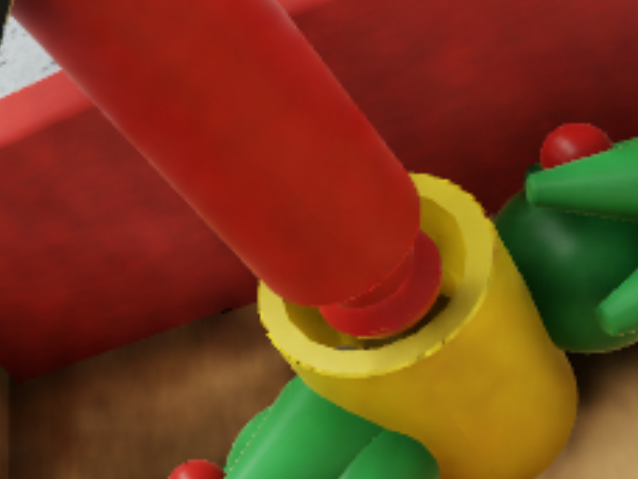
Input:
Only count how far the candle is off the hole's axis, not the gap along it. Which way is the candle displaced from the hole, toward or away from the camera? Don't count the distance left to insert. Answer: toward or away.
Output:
toward
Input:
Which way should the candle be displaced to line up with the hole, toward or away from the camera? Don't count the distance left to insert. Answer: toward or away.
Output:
away
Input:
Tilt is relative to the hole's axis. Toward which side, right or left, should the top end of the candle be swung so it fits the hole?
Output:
right
